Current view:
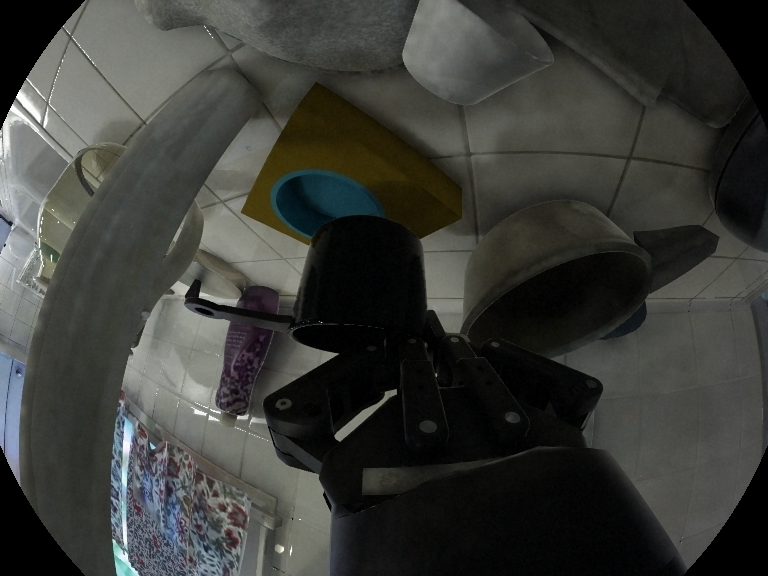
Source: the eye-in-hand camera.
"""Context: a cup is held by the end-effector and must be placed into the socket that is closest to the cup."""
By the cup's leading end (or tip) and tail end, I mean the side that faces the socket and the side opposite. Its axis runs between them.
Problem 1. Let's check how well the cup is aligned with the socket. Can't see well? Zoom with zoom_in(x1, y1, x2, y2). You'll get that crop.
zoom_in(190, 70, 550, 430)
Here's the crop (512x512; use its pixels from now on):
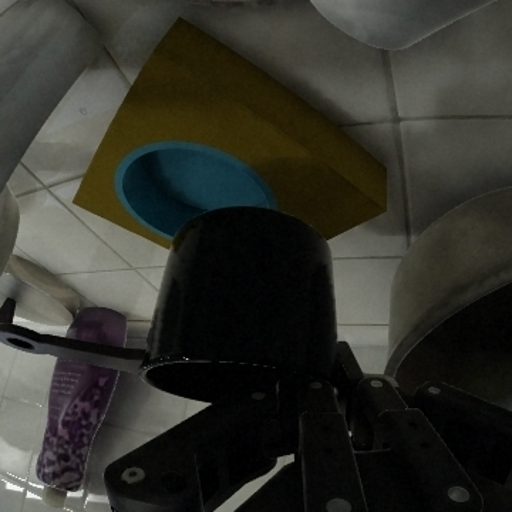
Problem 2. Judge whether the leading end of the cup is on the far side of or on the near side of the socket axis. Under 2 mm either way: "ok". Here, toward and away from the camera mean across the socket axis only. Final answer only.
Near side
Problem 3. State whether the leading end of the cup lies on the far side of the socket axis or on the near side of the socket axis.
Near side
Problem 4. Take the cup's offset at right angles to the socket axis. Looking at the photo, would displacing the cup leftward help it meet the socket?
Yes
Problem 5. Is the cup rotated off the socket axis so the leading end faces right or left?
Left
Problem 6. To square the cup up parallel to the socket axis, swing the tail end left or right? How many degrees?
5 degrees left
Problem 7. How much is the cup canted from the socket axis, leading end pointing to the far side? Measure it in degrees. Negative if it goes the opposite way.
+2
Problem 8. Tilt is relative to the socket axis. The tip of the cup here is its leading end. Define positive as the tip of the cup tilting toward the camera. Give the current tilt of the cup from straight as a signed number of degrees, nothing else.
-2
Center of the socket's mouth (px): [194, 203]
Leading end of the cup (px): [252, 252]
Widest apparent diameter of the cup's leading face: 155 px
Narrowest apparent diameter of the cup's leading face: 84 px
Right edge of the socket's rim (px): [267, 223]
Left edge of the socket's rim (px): [122, 186]
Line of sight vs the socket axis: 54 degrees
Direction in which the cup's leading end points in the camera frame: [0.06, -0.91, 0.41]
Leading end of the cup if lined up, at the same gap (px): [180, 246]
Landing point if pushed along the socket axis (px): [262, 207]
